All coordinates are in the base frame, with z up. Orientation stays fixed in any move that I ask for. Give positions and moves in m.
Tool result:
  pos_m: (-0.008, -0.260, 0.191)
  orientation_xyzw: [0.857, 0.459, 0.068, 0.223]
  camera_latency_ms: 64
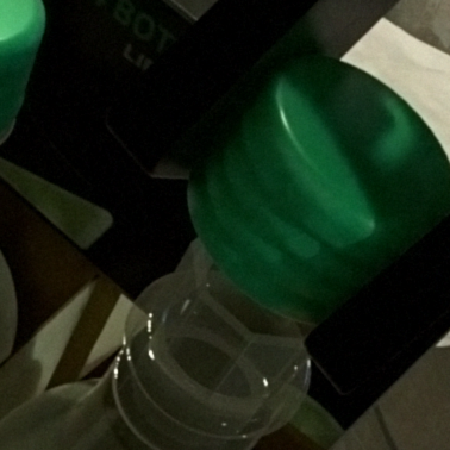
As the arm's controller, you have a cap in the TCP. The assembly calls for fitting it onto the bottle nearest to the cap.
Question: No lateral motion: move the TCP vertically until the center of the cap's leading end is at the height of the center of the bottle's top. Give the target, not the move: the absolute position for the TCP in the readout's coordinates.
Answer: (-0.008, -0.260, 0.183)
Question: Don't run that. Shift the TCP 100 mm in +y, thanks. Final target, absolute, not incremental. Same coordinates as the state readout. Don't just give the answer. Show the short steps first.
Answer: Now at (-0.008, -0.260, 0.191)
Move by (0.000, 0.100, 0.000)
x: -0.008 + 0.000 = -0.008
y: -0.260 + 0.100 = -0.160
z: 0.191 + 0.000 = 0.191
Answer: (-0.008, -0.160, 0.191)
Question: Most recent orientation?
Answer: [0.857, 0.459, 0.068, 0.223]
